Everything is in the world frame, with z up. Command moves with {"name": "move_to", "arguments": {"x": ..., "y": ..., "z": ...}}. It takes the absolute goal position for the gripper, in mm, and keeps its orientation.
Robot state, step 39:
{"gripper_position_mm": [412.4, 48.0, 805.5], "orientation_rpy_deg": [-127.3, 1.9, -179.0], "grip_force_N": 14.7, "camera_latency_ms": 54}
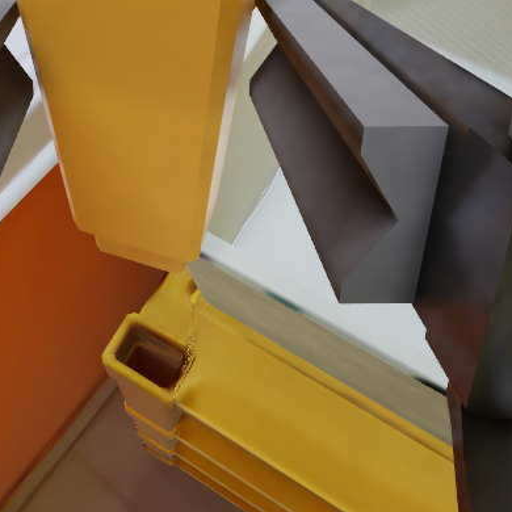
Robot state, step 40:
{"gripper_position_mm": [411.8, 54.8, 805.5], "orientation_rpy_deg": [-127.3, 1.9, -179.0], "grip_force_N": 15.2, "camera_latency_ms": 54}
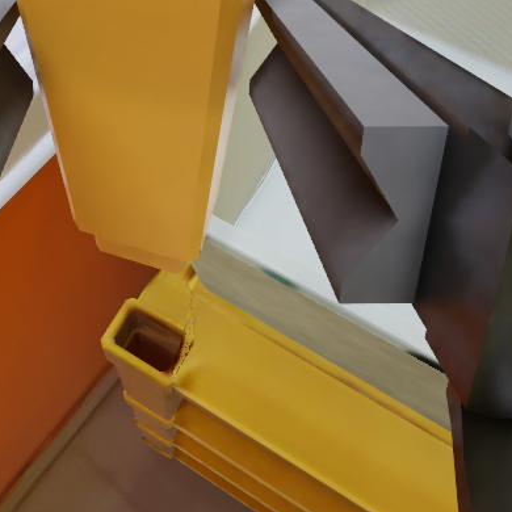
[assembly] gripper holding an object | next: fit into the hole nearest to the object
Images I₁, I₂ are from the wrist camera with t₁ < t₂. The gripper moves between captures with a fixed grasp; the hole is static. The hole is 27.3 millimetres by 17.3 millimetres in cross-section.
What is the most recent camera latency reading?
54 ms
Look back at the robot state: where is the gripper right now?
[411.8, 54.8, 805.5]
